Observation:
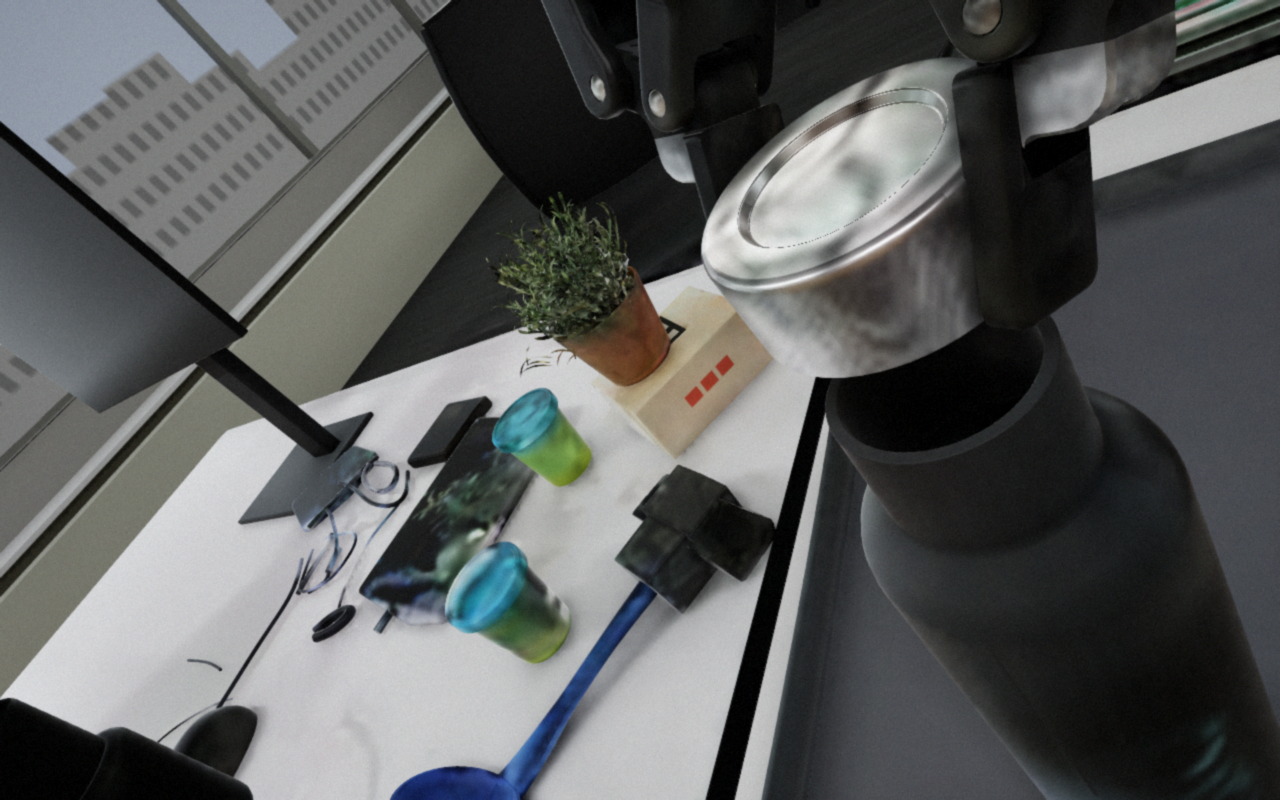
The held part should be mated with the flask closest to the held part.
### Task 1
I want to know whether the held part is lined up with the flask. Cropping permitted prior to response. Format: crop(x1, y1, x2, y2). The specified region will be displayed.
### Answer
crop(710, 120, 1230, 640)
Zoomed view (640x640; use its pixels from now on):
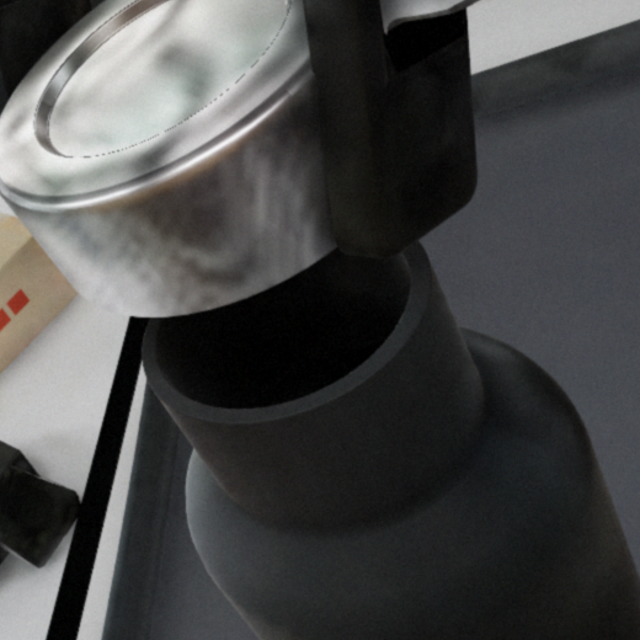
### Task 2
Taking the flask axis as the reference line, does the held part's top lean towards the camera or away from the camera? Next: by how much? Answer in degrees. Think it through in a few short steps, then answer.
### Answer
If it were straight, the held part would be seen about 58° from end-on
It's seen about 55° from end-on
Its top leans 58 - 55 = 3° towards the camera, so its leading end points away from the camera
=> towards, 3°
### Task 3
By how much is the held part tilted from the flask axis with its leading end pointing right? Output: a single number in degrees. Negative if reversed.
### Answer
+2
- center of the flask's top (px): [273, 308]
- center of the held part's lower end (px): [225, 176]
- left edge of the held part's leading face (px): [65, 269]
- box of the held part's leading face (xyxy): [63, 45, 427, 320]
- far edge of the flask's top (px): [233, 234]
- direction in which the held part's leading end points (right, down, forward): [0.60, 0.61, 0.52]
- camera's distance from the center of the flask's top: 17.0 cm
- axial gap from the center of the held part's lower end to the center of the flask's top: 28.1 mm
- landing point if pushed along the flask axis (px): [293, 301]
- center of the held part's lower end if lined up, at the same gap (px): [204, 185]
